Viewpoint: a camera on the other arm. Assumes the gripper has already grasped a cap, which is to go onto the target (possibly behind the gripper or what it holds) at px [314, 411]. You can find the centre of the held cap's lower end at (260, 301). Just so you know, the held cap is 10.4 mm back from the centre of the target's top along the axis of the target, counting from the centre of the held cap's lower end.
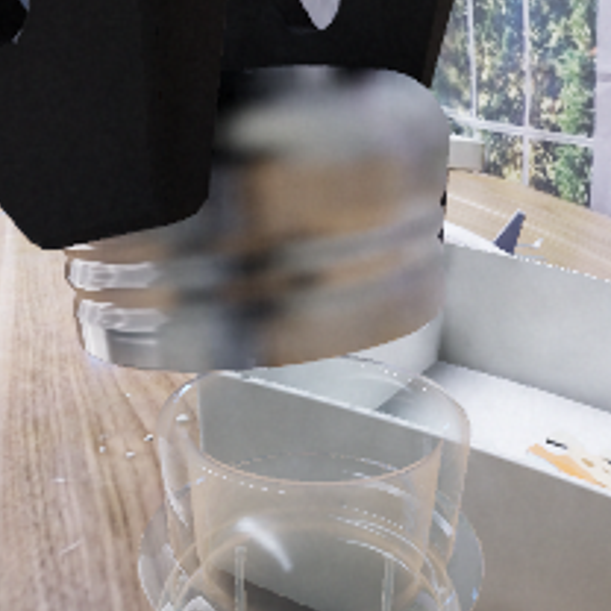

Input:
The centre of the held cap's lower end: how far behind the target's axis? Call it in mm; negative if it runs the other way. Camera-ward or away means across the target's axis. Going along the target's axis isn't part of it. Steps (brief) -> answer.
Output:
Leading end at (260, 301), target at (314, 411)
Gap along the axis ≈ 10.4 mm
Pushed straight on, it lands at (262, 401)
Its miss has a component of 10.5 px away from the viewer
Scale that way ≈ 4.59 px/mm
Offset = 10.5 / 4.59 = 2.3 mm
Answer: 2.3

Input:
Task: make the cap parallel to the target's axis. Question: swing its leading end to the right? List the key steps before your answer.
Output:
Leading end at (260, 301)
20 mm back along its center line: (235, 85)
If it were straight, that would be at (256, 84)
The difference has a component of 21.1 px to the left
At about 12.31 px/mm, that's 21.1 / 12.31 = 1.7 mm
Its tail end leans asin(1.7 / 20) = 5° that way, so its leading end points to the right
Answer: No
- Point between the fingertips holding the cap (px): (257, 189)
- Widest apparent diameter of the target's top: 314 px
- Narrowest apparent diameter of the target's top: 145 px
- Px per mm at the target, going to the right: 10.5
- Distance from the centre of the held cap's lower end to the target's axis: 5.5 mm
